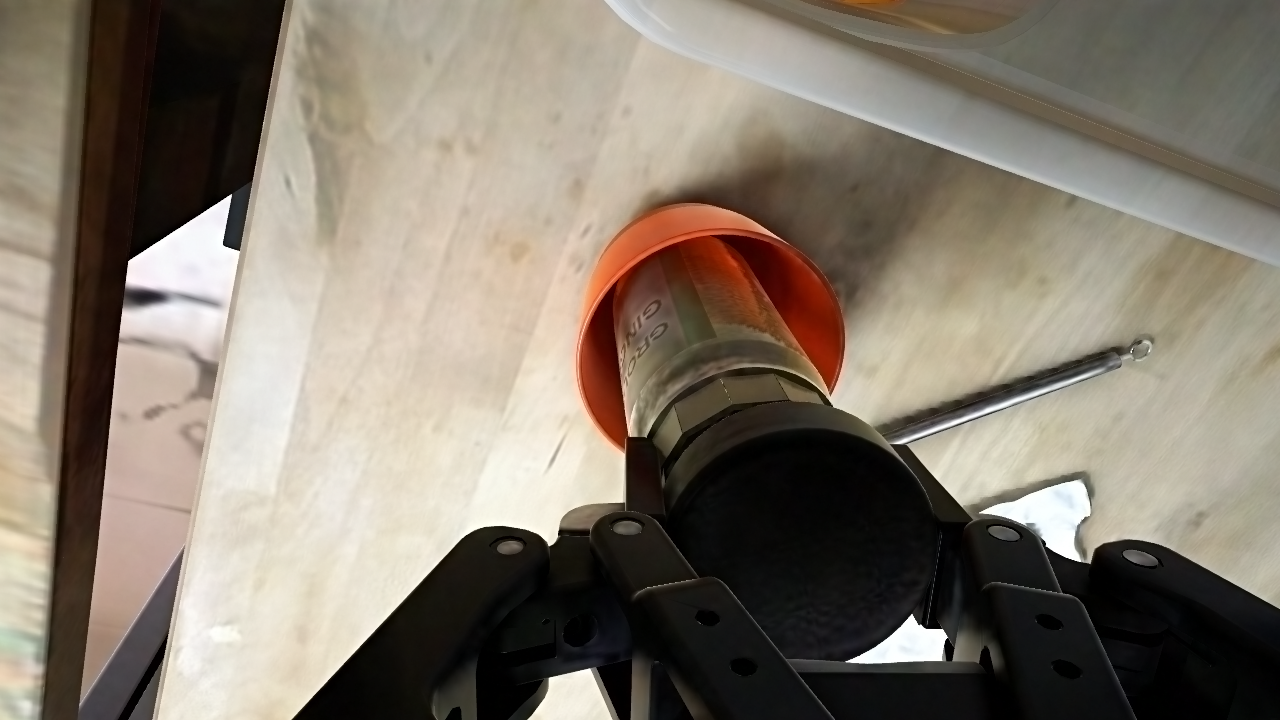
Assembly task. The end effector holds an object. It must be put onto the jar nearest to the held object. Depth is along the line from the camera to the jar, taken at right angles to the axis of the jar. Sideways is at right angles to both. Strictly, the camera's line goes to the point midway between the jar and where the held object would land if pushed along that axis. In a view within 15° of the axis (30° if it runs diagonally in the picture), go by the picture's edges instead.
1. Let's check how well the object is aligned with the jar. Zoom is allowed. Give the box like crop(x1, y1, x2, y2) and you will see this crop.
crop(540, 190, 1010, 660)
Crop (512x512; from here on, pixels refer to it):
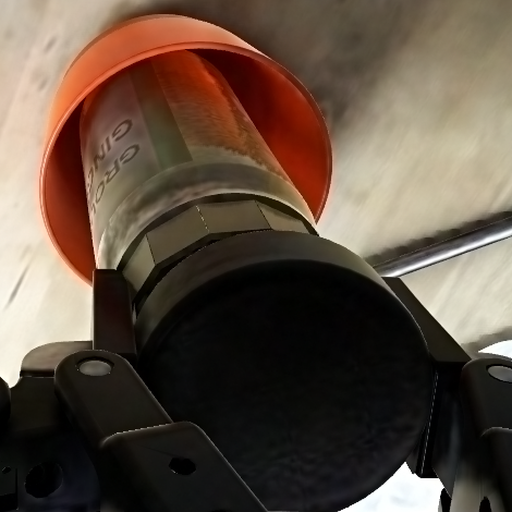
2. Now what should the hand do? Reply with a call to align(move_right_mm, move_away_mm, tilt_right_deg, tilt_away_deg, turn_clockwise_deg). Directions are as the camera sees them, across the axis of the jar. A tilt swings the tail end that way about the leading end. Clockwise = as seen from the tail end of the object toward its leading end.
align(-2.7, -0.1, 1, 11, 0)
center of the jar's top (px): (235, 326)
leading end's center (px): (265, 356)
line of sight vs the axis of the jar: 39.2°
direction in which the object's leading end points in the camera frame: [-0.02, -0.29, 0.96]
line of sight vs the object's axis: 30.8°
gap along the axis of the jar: 10.6 mm
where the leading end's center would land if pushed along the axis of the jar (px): (249, 321)
